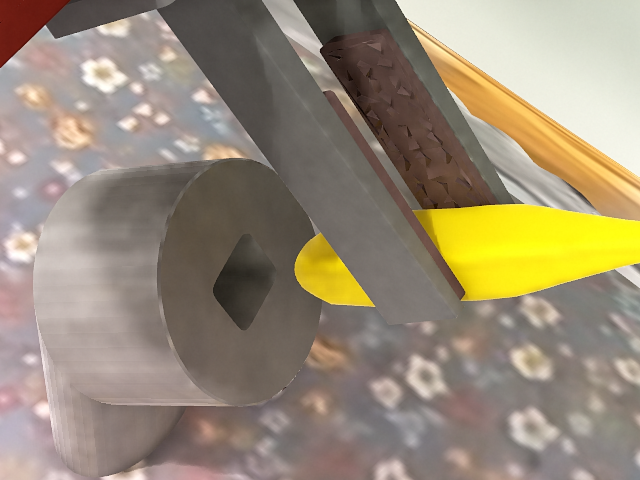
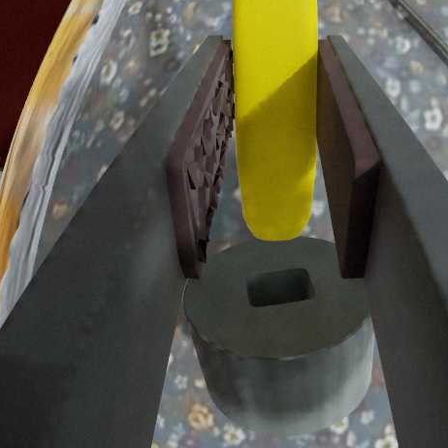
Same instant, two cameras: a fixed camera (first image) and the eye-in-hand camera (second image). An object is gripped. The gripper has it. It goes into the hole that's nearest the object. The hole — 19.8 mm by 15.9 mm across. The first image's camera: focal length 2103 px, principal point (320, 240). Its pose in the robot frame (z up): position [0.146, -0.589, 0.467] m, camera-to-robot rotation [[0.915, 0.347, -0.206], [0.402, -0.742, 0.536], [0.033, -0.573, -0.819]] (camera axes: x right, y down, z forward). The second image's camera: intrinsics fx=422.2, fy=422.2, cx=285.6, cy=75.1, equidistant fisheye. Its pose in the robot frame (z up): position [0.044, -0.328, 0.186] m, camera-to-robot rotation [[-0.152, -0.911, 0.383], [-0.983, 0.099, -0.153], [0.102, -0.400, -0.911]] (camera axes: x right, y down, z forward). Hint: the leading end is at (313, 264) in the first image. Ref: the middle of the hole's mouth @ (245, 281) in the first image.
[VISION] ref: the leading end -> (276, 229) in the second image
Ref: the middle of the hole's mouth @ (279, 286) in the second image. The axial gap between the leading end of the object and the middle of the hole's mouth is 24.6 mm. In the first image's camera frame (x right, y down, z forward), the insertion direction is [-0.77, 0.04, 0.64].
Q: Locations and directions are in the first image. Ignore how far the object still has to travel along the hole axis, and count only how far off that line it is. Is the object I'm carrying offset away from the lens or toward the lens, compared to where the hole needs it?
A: It's offset toward the lens.

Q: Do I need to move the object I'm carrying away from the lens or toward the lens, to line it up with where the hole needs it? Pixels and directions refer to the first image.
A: I need to move it away from the lens.

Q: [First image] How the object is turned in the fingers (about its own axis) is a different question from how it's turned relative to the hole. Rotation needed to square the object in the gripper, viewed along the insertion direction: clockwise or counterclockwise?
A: Clockwise

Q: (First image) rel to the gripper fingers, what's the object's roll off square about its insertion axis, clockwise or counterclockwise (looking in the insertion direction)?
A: counterclockwise

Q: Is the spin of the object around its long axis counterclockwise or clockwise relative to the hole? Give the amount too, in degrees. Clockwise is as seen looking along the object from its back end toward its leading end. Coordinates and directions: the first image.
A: 6° clockwise

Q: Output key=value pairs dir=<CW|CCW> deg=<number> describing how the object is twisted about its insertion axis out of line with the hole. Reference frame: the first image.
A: dir=CW deg=6

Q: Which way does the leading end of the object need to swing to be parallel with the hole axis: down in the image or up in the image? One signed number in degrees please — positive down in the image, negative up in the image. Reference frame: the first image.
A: -1

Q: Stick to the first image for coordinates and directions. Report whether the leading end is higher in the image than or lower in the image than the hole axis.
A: higher

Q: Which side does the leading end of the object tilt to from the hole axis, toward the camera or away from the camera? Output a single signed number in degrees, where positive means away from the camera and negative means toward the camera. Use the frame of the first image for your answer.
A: 5

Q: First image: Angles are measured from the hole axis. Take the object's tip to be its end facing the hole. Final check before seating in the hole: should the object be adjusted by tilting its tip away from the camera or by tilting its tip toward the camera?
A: It should be adjusted by tilting its tip 5° toward the camera.

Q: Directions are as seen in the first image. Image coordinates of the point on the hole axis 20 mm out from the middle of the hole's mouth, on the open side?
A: (310, 279)

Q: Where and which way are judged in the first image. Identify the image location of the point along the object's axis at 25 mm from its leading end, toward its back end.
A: (394, 258)

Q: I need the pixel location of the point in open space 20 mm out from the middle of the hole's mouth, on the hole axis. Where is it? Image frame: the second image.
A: (274, 233)

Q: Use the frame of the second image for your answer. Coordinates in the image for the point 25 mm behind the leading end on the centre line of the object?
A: (275, 144)

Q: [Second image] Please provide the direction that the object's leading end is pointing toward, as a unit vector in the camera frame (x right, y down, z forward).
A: [0.00, 0.96, 0.27]

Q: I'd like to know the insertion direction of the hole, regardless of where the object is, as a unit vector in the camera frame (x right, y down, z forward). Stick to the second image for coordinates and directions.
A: [0.07, 0.98, 0.20]

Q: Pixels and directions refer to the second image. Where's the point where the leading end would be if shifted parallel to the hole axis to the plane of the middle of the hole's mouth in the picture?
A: (283, 297)

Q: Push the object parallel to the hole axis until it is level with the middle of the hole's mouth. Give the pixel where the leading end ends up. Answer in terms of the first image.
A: (233, 267)
